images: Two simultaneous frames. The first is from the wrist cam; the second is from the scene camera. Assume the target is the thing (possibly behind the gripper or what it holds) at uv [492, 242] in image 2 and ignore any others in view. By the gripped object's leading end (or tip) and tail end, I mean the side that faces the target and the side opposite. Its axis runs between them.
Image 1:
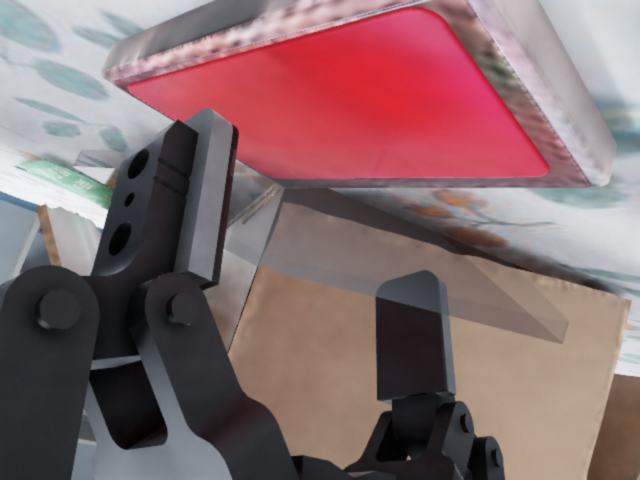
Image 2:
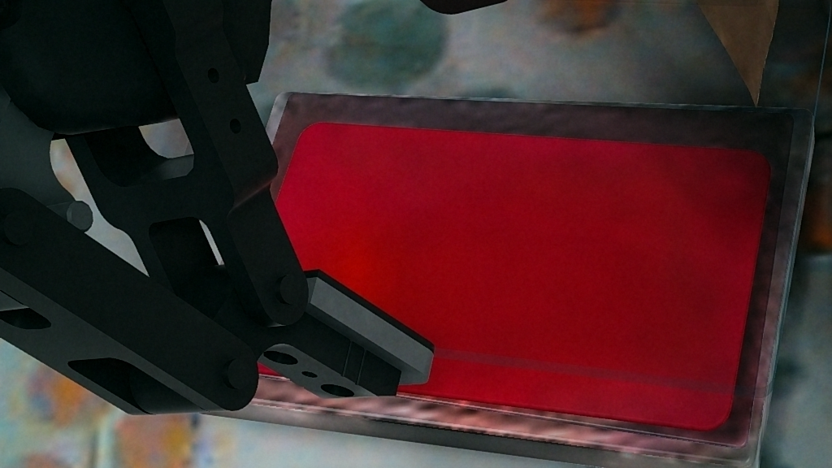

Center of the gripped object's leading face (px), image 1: (297, 228)
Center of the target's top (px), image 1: (328, 135)
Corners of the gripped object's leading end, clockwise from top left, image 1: (76, 150), (394, 148), (579, 328), (265, 255)
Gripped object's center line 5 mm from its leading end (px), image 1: (290, 244)
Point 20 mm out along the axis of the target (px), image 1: (306, 201)
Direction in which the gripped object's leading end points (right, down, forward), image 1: [0.37, -0.90, 0.20]
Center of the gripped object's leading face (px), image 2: (487, 165)
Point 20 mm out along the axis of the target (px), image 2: (473, 195)
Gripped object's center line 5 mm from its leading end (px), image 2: (483, 154)
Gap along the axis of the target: 27.1 mm
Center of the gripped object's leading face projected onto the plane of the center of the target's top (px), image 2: (512, 231)
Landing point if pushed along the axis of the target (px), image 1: (325, 141)
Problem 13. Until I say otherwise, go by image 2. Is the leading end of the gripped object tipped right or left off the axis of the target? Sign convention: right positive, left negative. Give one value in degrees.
-1
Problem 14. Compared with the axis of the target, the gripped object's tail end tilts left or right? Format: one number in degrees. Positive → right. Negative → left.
1
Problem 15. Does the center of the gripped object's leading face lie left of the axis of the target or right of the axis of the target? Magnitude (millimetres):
Right, 4.9 mm
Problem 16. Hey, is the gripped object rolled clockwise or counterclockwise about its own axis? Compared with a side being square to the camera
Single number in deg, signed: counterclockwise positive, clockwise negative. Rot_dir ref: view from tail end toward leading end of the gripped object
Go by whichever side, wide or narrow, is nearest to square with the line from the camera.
-28
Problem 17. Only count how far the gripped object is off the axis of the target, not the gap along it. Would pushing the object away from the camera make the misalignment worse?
Yes
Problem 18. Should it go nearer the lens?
Yes
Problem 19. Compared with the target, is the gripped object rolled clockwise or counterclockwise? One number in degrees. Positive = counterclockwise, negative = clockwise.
1
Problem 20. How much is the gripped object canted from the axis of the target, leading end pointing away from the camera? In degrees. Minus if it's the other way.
5
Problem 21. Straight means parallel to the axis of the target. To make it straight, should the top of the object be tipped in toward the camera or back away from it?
It should be tipped 5 degrees back away from the camera.
